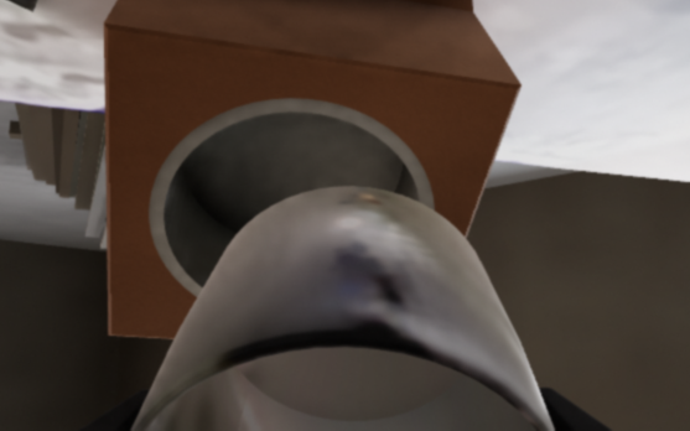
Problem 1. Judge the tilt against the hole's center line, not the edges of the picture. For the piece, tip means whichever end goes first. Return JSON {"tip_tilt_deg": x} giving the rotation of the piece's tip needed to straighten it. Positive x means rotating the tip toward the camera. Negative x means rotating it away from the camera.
{"tip_tilt_deg": 11}
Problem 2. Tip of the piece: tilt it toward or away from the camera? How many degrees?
Toward, 11°
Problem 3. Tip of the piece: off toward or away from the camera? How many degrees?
Away, 11°
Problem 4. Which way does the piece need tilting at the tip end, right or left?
Left
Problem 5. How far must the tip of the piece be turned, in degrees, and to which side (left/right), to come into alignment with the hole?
5 degrees, left
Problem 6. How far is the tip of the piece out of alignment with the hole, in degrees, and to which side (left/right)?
5 degrees, right
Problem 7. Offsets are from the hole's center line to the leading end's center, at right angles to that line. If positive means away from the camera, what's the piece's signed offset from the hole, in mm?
-7.8 mm
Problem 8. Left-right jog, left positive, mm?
11.4 mm
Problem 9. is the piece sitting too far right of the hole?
yes
